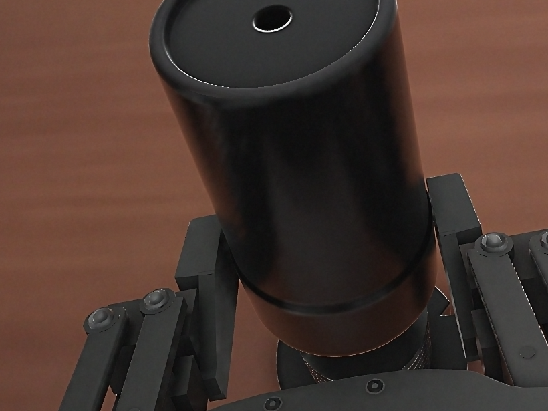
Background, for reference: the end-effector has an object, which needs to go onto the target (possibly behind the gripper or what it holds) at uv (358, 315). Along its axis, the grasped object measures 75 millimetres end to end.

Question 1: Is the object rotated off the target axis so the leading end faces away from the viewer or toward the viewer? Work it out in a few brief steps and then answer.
Leading end at [342, 267]
50 mm back along its center line: [299, 116]
If it were straight, that would be at [304, 149]
The difference has a component of 34.7 px away from the viewer
At about 4.62 px/mm, that's 34.7 / 4.62 = 7.5 mm
Its upper end leans asin(7.5 / 50) = 9° that way, so its leading end points toward the viewer
Answer: Toward
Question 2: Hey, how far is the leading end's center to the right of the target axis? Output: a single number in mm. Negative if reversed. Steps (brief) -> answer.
Leading end at [342, 267], target at [358, 315]
Gap along the axis ≈ 31.9 mm
Pushed straight on, it lands at [358, 318]
Its miss has a component of 1.7 px to the left
Scale that way ≈ 3.87 px/mm
Offset = 1.7 / 3.87 = 0.4 mm
Answer: -0.4
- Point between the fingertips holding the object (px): [330, 228]
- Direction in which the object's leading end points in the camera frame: [0.16, 0.69, 0.71]
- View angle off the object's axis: 34°
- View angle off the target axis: 21°
